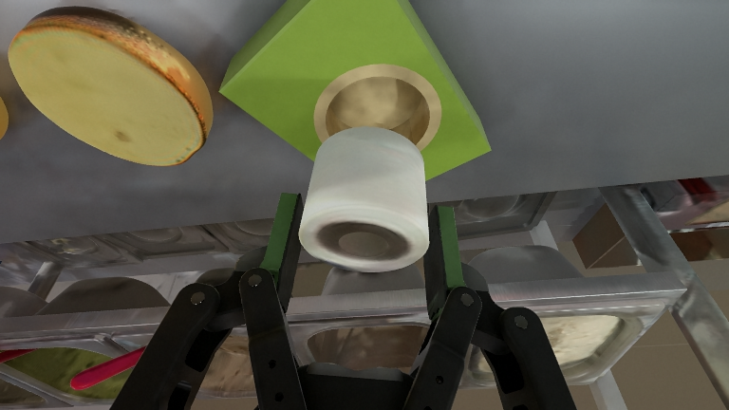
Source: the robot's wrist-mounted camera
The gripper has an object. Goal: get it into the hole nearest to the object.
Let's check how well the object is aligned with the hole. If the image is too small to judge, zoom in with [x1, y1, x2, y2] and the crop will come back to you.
[200, 20, 450, 270]
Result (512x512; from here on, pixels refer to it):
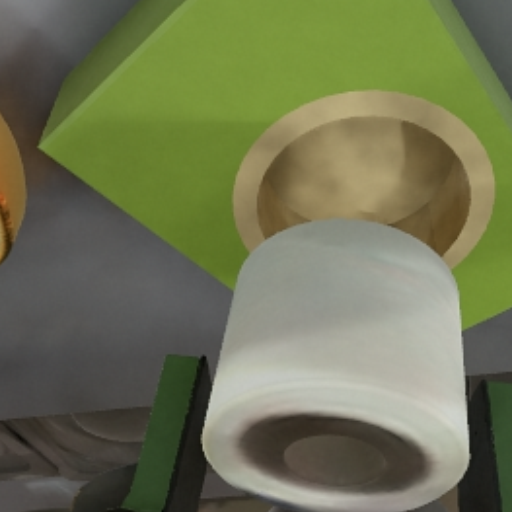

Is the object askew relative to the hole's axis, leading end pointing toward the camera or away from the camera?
Away

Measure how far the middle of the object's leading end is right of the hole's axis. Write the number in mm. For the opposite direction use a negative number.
-6.4

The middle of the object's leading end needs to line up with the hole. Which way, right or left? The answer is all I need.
Right

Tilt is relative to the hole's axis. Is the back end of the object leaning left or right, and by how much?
Left, 5.4°

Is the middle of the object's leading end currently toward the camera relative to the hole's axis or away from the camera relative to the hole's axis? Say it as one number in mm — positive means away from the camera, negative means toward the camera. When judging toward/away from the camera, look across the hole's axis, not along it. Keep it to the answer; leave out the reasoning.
-1.0

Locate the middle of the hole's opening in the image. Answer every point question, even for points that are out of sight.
(363,212)

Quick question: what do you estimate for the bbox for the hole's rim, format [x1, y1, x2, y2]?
[256, 116, 470, 286]

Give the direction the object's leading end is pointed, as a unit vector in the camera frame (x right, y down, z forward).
[0.07, -0.80, 0.60]

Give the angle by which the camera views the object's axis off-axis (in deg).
46.6°

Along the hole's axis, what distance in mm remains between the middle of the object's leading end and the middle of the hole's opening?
36.4 mm

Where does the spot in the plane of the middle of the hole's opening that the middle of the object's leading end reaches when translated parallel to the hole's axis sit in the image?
(341,211)

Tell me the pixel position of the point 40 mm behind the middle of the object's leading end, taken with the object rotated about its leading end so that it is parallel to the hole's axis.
(353,438)
